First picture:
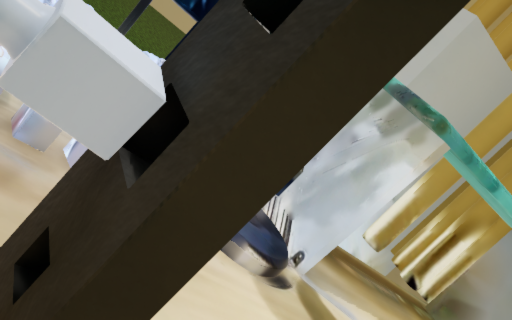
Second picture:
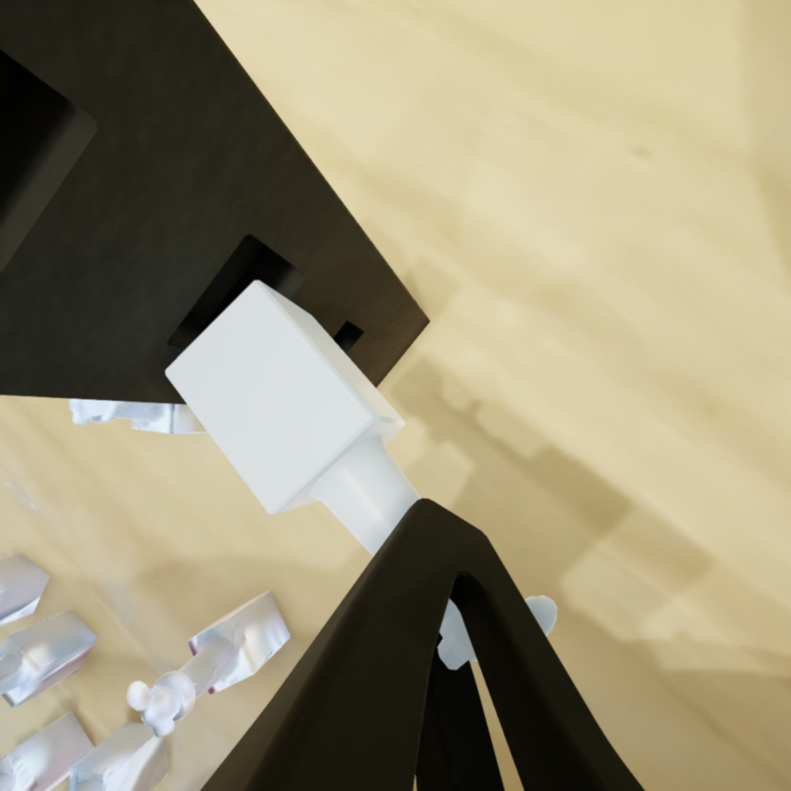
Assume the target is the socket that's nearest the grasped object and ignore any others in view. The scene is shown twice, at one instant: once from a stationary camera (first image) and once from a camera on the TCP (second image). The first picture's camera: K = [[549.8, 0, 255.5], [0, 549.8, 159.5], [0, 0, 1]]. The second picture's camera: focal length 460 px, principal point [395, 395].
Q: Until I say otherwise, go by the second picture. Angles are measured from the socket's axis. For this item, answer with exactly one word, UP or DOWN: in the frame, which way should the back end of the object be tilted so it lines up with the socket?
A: UP
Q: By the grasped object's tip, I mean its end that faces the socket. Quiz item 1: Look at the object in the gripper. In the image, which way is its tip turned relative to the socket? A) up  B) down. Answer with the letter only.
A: A
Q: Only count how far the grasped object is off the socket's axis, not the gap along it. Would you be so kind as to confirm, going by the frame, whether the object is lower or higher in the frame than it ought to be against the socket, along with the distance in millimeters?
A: Lower, 5 mm
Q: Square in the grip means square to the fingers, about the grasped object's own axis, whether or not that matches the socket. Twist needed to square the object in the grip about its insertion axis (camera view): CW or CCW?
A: CCW
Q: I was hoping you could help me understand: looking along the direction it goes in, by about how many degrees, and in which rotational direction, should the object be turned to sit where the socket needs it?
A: 2° counterclockwise
